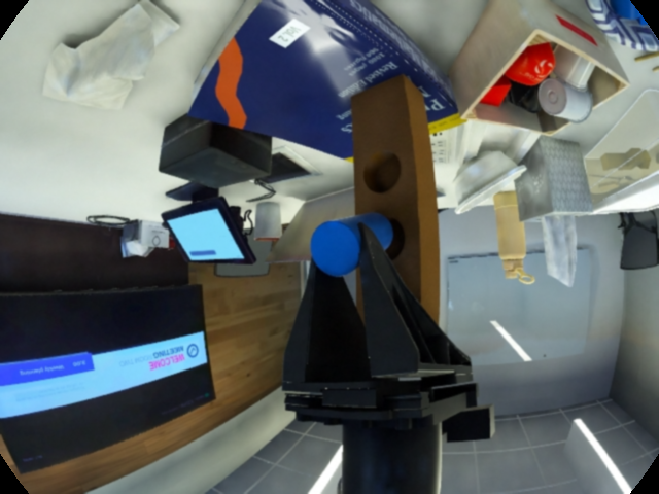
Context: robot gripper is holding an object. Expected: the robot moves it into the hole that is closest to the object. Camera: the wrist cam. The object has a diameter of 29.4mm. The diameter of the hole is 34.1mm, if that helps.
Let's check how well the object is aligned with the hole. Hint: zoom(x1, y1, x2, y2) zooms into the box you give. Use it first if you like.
zoom(280, 150, 440, 310)
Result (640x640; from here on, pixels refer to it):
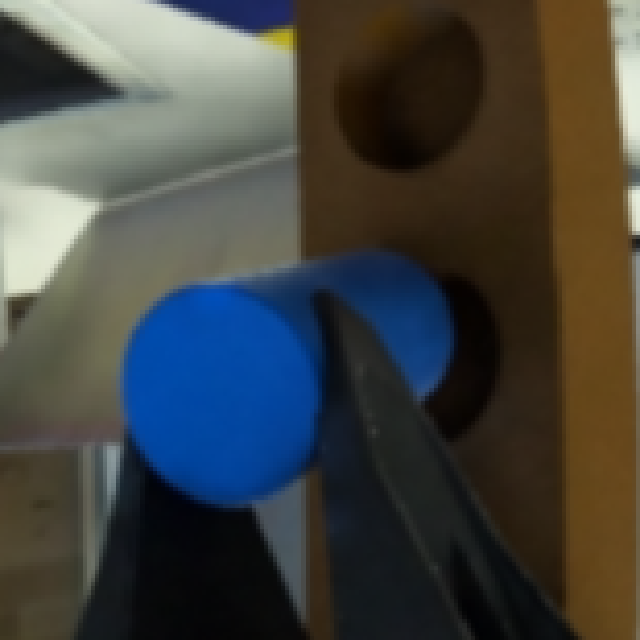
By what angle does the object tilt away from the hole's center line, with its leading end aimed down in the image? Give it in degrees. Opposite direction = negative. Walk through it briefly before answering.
Leading end at (374, 331)
50 mm back along its center line: (248, 383)
If it were straight, that would be at (174, 306)
The difference has a component of 67.2 px down in the image
At about 7.16 px/mm, that's 67.2 / 7.16 = 9.4 mm
Its back end leans asin(9.4 / 50) = 11° that way, so its leading end points up in the image
Final answer: -11
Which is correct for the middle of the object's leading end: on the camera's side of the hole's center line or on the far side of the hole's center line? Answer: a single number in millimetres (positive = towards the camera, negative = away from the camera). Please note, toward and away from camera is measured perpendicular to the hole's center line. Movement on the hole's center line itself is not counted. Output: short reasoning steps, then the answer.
Leading end at (374, 331), hole at (417, 356)
Gap along the axis ≈ 9.0 mm
Pushed straight in, it lands at (402, 335)
Its miss has a component of 17.6 px away from the camera
Scale that way ≈ 4.55 px/mm
Offset = 17.6 / 4.55 = 3.9 mm
Final answer: -3.9
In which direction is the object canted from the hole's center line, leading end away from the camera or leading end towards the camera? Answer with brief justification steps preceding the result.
Leading end at (374, 331)
50 mm back along its center line: (248, 383)
If it were straight, that would be at (174, 306)
The difference has a component of 68.8 px towards the camera
At about 5.19 px/mm, that's 68.8 / 5.19 = 13.3 mm
Its back end leans asin(13.3 / 50) = 15° that way, so its leading end points away from the camera
Final answer: Away
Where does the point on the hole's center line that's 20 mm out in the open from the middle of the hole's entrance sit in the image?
(354, 349)
